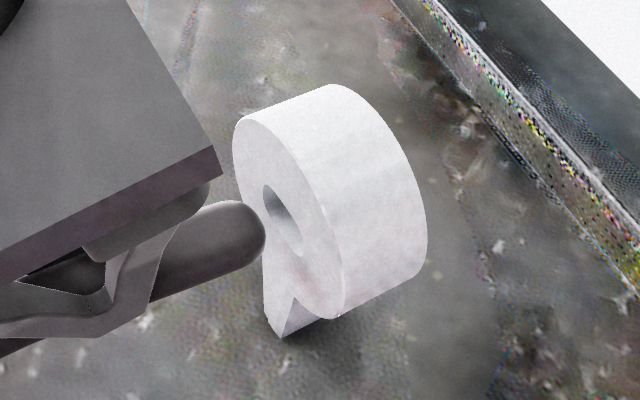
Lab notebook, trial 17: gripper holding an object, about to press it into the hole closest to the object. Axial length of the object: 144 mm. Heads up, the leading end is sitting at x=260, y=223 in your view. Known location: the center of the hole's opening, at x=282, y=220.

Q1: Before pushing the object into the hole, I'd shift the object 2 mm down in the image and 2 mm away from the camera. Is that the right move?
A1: Not yet. That move goes the wrong way. Tilt the object's tail end 3 degrees down in the image, pivoting on its leading end. Shift the object 2 mm down in the image and 2 mm toward the camera. Then guide it straight in.
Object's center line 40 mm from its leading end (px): x=114, y=278
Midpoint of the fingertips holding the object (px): x=101, y=293
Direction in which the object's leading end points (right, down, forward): [0.86, -0.32, 0.39]
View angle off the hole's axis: 71 degrees
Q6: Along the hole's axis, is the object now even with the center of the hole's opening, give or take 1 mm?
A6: No
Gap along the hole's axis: 5 mm
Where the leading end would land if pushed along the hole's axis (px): x=277, y=215
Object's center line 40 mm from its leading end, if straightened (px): x=117, y=287
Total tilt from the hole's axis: 4 degrees
